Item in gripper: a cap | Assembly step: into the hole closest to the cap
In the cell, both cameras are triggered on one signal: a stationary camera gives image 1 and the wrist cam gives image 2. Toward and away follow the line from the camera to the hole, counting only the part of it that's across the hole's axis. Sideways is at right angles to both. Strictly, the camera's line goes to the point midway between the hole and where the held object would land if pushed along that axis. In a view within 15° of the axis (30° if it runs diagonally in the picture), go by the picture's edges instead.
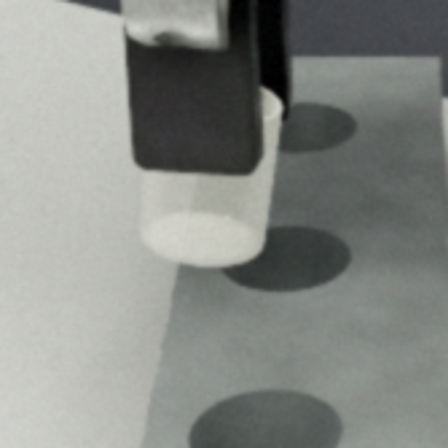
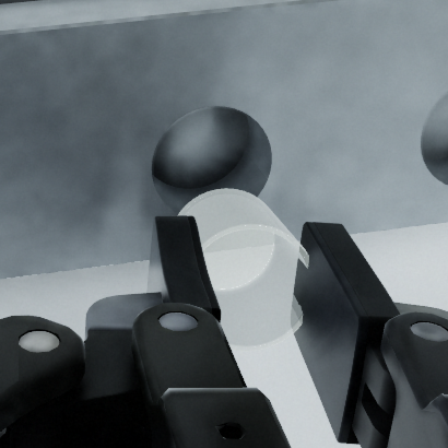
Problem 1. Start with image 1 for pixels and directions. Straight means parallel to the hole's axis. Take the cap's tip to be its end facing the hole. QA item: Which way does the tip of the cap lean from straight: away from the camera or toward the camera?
The tip leans 4° toward the camera.

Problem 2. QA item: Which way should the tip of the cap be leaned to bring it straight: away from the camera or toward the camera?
The tip should be leaned 4° away from the camera.

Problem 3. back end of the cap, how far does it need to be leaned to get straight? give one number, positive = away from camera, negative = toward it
-4°

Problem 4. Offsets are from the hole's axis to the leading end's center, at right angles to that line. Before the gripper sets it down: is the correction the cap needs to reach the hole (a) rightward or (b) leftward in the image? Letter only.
a

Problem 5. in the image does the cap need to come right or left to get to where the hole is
right

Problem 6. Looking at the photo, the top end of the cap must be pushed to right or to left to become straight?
left

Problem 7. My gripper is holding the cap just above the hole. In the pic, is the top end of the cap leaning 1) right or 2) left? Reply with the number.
1
